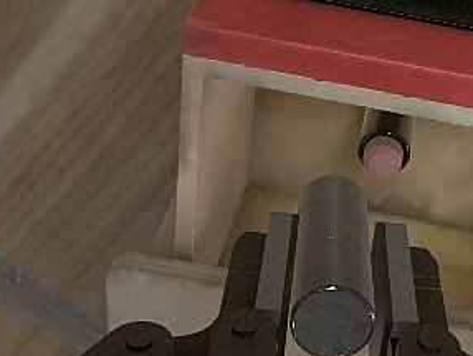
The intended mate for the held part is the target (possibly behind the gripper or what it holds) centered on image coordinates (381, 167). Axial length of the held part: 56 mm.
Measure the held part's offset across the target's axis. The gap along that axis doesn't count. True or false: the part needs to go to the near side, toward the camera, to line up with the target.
False
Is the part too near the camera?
Yes
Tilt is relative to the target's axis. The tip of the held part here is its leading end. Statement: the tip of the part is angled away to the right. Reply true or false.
false
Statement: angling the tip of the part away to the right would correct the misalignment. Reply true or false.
true
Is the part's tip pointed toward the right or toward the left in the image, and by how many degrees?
Toward the left, 6°
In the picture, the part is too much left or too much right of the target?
Too much left
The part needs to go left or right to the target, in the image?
Right
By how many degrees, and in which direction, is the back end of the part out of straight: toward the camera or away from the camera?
14°, toward the camera
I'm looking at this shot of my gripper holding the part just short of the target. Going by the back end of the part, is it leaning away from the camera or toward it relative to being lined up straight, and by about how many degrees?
Toward the camera, 14°
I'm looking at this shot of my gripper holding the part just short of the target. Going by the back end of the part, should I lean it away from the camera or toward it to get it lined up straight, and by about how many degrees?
Away from the camera, 14°
